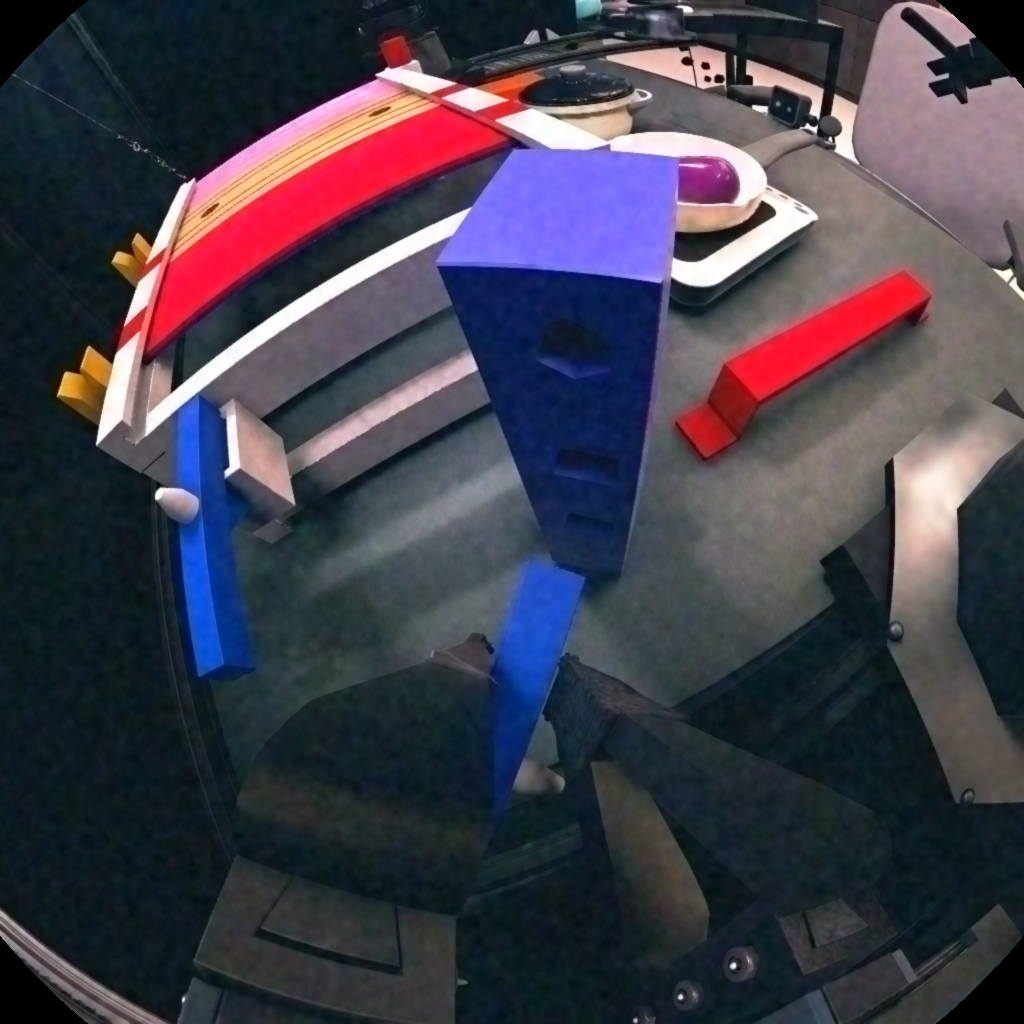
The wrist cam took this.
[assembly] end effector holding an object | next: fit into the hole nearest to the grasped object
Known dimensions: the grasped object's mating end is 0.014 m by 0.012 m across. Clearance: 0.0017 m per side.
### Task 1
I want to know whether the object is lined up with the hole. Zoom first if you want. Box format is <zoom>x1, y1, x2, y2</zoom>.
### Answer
<zoom>310, 360, 750, 800</zoom>
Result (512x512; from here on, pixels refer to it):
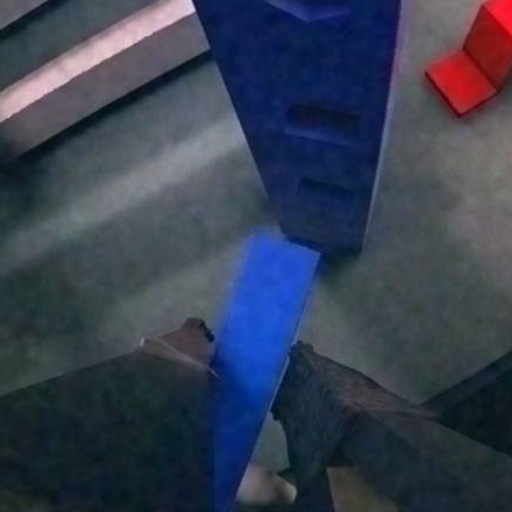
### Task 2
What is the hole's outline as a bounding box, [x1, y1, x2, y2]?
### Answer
[274, 98, 359, 148]
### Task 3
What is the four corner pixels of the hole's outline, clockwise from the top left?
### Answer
(274, 98), (359, 115), (357, 148), (282, 132)
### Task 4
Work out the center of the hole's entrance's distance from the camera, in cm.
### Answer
11.3 cm
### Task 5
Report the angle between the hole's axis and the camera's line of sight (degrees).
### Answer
65
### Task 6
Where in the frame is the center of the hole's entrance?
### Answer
(318, 124)
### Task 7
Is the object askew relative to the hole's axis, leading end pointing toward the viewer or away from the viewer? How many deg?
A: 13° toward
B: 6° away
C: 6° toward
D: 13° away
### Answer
C
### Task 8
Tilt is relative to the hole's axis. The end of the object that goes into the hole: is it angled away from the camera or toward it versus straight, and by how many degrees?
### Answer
Toward the camera, 6°
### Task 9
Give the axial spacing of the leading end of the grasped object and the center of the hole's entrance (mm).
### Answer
24
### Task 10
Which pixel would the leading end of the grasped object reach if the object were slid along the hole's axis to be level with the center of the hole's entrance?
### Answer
(312, 143)
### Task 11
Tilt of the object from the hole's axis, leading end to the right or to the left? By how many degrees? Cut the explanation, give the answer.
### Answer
2° right
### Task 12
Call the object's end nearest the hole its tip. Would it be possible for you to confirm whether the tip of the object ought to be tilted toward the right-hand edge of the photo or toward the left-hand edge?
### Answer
It ought to be tilted toward the left-hand edge.
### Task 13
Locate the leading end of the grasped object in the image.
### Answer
(284, 243)
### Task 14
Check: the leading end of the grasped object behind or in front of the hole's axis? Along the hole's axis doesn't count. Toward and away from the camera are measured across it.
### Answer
Behind
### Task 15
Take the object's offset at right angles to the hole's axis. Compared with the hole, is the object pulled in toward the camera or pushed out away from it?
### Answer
Pushed out
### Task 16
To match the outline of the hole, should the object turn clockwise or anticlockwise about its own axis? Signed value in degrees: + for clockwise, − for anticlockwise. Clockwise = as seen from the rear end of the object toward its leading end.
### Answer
-19
